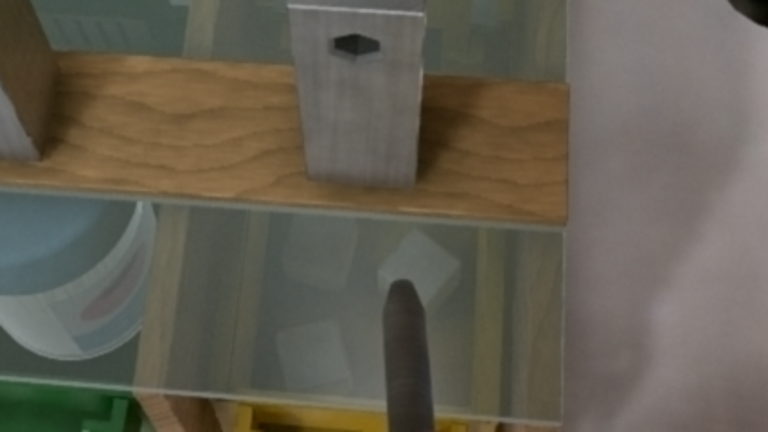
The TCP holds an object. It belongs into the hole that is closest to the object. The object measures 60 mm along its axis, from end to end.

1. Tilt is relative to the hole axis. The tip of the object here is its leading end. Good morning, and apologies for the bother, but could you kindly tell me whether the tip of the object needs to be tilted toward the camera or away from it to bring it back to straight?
Toward

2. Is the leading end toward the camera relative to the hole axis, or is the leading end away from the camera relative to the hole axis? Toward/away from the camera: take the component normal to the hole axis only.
Toward

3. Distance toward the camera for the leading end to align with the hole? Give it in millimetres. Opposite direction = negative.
-3

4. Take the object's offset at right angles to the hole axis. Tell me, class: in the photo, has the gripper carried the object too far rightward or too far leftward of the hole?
It has carried it too far rightward.

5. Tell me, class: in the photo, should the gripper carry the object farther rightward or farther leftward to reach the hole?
It should carry it farther leftward.
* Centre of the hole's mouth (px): (356, 47)
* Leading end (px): (401, 284)
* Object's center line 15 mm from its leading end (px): (408, 380)
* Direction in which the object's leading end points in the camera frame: [-0.01, -0.70, 0.71]
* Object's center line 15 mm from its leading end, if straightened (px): (394, 393)
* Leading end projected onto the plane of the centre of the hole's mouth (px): (418, 43)
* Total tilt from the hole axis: 19 deg
